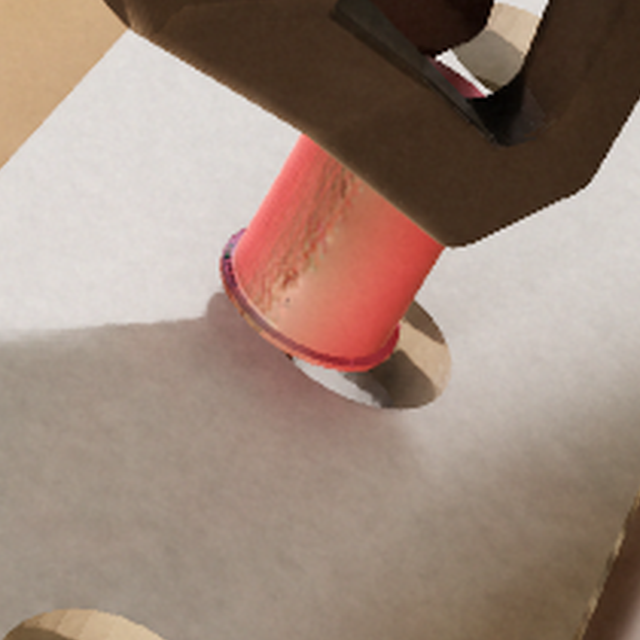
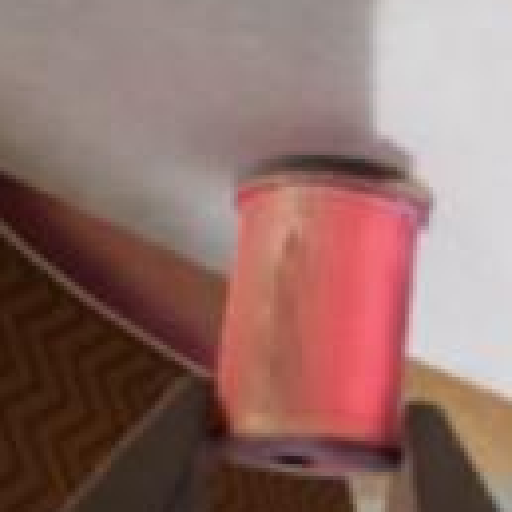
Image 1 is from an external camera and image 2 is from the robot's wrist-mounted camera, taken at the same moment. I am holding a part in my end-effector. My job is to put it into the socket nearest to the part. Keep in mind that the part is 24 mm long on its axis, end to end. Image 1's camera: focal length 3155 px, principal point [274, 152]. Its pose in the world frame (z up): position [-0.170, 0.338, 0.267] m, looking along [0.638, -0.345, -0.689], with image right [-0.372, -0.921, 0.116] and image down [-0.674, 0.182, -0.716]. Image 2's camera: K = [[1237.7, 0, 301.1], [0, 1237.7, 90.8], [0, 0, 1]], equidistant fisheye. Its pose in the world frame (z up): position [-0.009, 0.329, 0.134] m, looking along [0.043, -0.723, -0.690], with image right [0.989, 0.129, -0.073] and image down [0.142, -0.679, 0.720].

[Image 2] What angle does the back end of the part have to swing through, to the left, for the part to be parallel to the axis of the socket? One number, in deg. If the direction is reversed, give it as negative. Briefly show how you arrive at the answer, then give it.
Leading end at [332, 203]
20 mm back along its center line: [306, 417]
If it were straight, that would be at [309, 417]
The difference has a component of 2.6 px to the left
At about 11.54 px/mm, that's 2.6 / 11.54 = 0.2 mm
Its back end leans asin(0.2 / 20) = 1° that way, so its leading end points to the right
Answer: -1
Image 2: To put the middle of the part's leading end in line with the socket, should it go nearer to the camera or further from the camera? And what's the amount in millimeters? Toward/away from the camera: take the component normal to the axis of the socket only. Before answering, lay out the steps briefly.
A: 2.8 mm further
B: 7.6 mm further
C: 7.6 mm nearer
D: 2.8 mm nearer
Image 2: leading end at [332, 203], socket at [333, 194]
Image 1: leading end at [307, 303], socket at [356, 330]
Let g be the gap along the axis, d the offset away from image 2's camera, and s the offset to the right in image 2
s ≈ 0.0 mm
In image 2 it looks 0.9 mm out along the axis: 0.93 g + 0.36 d = 0.9
In image 1 it looks -5.0 mm across the axis (right is positive): 0.66 d - 0.75 s = -5.0
Solving: g = 3.9 mm, d = -7.6 mm
Answer: B
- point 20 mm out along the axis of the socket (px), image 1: [449, 170]
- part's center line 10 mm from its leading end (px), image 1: [354, 223]
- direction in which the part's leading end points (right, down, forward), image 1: [-0.41, 0.73, 0.55]
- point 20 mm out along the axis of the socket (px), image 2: [311, 392]
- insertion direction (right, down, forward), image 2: [0.11, -0.89, 0.43]
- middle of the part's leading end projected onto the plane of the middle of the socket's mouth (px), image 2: [336, 165]
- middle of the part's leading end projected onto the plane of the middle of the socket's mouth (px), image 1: [290, 333]
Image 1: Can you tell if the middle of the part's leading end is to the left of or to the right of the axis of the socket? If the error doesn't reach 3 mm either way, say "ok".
left
